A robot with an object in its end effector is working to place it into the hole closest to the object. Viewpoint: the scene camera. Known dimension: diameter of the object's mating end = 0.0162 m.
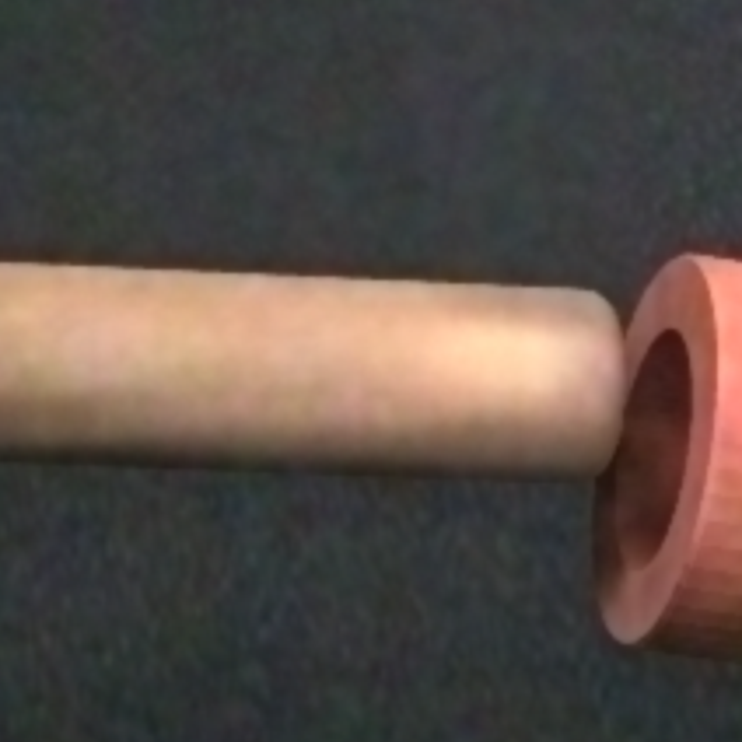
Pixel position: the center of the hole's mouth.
(652, 449)

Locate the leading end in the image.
(609, 387)

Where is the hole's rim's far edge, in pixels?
(619, 443)

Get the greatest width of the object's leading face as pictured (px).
186

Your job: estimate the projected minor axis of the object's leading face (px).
49

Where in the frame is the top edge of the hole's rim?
(672, 327)

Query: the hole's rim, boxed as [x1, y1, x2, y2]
[615, 328, 691, 571]

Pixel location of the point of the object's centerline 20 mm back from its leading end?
(367, 380)

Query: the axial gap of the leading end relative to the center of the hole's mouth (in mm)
3.6

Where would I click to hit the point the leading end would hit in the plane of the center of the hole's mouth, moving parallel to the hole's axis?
(651, 393)

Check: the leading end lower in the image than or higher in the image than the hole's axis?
higher

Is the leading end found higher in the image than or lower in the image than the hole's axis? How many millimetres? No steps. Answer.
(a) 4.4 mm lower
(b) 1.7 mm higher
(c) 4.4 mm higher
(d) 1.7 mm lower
c

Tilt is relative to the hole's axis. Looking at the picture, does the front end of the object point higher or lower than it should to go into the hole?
higher

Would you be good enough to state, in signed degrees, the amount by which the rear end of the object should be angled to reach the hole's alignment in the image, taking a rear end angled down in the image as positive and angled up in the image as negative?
-7°

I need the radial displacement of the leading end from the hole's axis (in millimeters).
5.3
